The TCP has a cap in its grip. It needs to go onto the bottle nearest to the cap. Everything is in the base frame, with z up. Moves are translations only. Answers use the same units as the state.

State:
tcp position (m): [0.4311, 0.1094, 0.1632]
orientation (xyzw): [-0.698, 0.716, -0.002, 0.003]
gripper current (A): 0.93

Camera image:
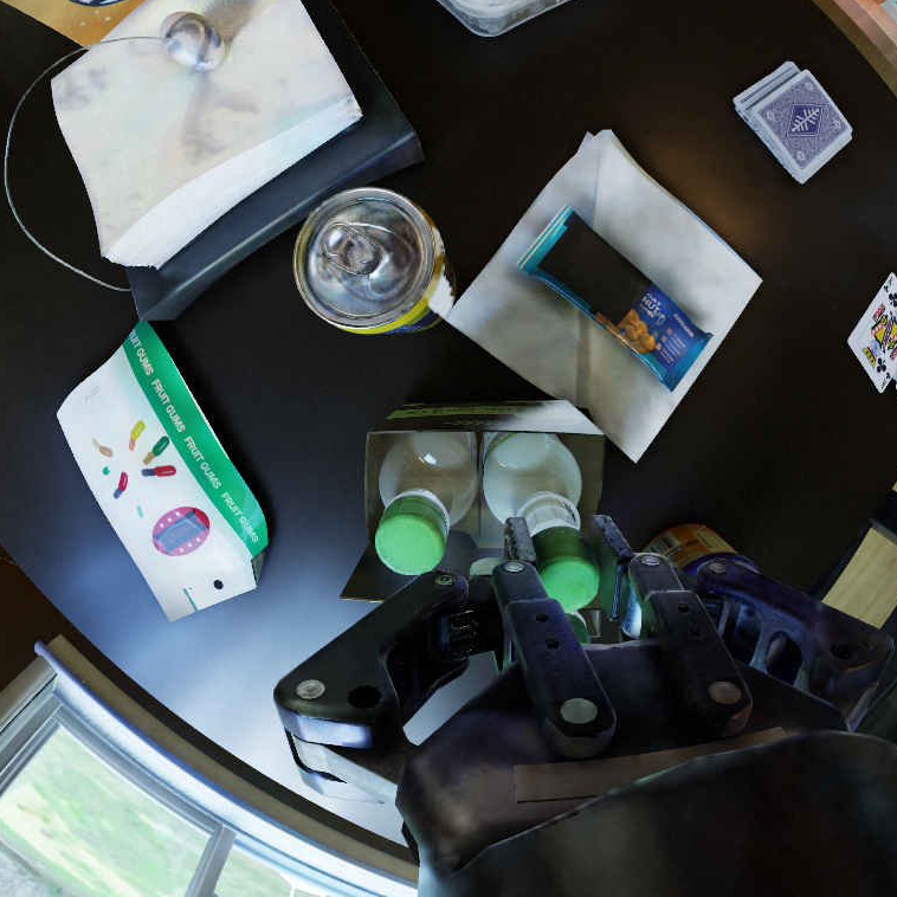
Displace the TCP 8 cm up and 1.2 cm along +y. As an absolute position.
[0.4311, 0.1214, 0.2432]
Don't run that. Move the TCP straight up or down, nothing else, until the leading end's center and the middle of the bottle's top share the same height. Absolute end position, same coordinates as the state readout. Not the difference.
[0.4311, 0.1094, 0.1601]
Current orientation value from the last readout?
[-0.698, 0.716, -0.002, 0.003]
